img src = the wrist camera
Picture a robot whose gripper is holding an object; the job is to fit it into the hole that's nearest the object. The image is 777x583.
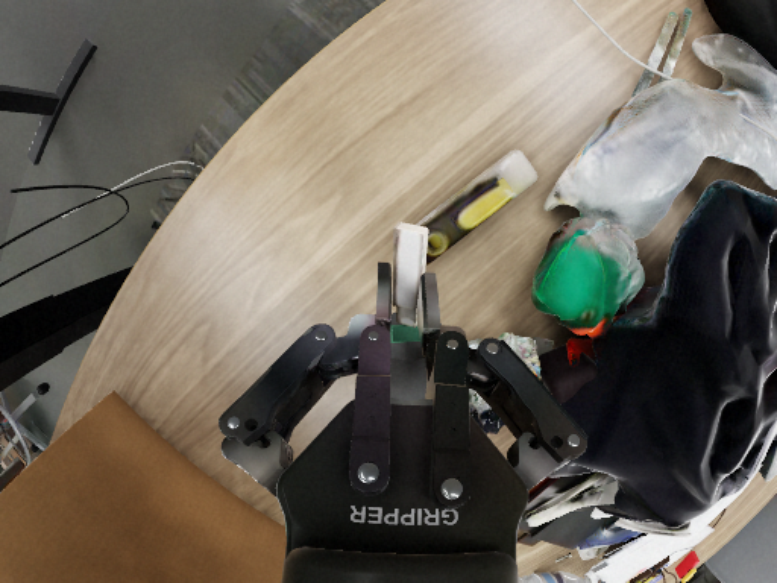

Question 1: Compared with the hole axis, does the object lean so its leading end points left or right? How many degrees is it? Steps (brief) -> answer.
Leading end at (407, 322)
50 mm back along its center line: (411, 243)
If it were straight, that would be at (407, 242)
The difference has a component of 4.2 px right
At about 2.19 px/mm, that's 4.2 / 2.19 = 1.9 mm
Its tail end leans asin(1.9 / 50) = 2° that way, so its leading end points left
Answer: Left, 2 degrees

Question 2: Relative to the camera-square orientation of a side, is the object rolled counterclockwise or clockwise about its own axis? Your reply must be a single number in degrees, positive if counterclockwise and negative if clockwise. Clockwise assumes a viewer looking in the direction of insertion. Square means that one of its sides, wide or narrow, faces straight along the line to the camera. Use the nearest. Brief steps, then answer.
Across its leading end, its midline runs from (397, 319) to (416, 325)
Square to the camera, that would run from (396, 322) to (417, 323)
So it's rolled about 19° clockwise
Answer: -19

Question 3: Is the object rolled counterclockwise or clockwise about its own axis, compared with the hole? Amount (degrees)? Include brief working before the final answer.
Across its leading end, its midline runs from (397, 319) to (416, 325)
Matched to the hole, that would run from (396, 322) to (417, 322)
So it's rolled about 24° clockwise
Answer: Clockwise, 24 degrees

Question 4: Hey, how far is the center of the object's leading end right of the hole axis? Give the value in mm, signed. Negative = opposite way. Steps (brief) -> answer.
Leading end at (407, 322), hole at (409, 333)
Gap along the axis ≈ 8.0 mm
Pushed straight in, it lands at (406, 333)
Its miss has a component of 2.7 px left
Scale that way ≈ 1.8 px/mm
Offset = 2.7 / 1.8 = 1.5 mm
Answer: -1.5

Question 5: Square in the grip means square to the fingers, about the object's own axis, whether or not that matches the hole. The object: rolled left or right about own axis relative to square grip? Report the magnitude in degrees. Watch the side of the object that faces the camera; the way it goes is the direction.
Left, 21 degrees
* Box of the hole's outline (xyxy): [392, 325, 427, 341]
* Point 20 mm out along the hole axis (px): (409, 306)
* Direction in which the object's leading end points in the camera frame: [-0.01, 0.78, 0.63]
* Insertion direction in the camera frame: [0.03, 0.79, 0.61]
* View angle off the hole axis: 45 degrees
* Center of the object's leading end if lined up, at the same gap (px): (409, 322)
